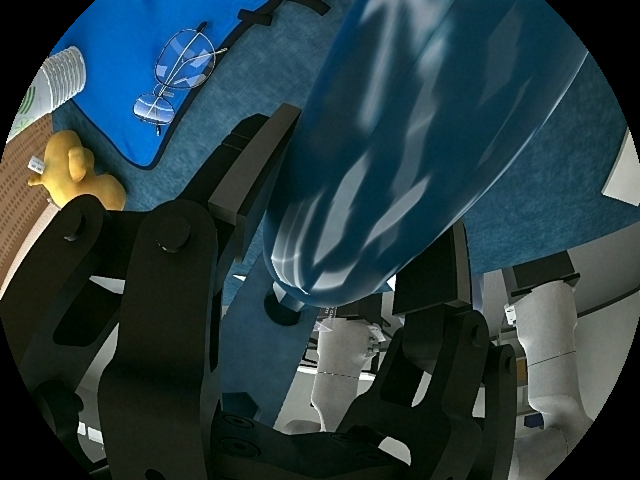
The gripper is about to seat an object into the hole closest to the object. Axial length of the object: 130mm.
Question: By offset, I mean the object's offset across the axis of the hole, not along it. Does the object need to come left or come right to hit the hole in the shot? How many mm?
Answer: Left, 1.3 mm
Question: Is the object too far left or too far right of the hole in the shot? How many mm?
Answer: Right, 1.3 mm
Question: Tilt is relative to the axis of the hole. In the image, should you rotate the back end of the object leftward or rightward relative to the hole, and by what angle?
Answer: Leftward, 2.6°
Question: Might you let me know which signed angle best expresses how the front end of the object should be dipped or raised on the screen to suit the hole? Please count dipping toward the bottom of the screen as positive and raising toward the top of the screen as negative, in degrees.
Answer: -5.2°
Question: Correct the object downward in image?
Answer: Yes
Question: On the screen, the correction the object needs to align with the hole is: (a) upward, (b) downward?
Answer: (b) downward
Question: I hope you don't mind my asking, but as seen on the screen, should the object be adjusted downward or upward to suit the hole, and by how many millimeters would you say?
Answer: Downward, 3.3 mm
